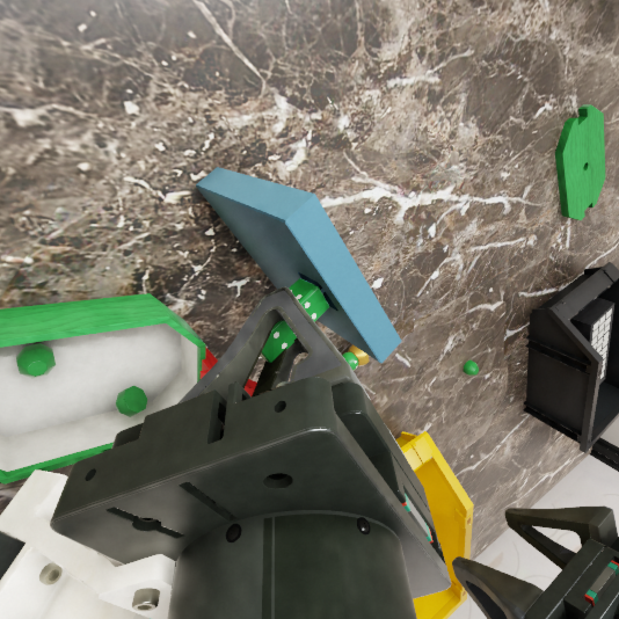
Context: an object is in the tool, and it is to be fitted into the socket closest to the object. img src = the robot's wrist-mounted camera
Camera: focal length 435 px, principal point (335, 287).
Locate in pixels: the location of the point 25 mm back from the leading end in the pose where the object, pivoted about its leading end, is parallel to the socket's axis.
(274, 332)
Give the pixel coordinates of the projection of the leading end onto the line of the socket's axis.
(314, 293)
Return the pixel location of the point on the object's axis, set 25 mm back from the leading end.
(274, 331)
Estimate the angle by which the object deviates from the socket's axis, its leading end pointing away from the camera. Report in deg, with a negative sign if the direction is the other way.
+6
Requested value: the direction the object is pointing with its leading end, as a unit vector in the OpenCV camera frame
[0.67, -0.66, 0.34]
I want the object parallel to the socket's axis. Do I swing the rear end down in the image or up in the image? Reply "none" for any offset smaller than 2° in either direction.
none
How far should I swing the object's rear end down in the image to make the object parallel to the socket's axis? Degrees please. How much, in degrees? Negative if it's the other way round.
+1
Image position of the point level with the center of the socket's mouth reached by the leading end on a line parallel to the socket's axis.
(317, 289)
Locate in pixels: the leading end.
(315, 291)
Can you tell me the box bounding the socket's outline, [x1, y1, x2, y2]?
[295, 270, 339, 312]
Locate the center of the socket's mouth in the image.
(317, 291)
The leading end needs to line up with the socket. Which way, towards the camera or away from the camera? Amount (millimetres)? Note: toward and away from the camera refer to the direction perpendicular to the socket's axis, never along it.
Unclear from this view: probably between 4.0 mm towards and 7.0 mm away. I'd look again from closer, or from another side.
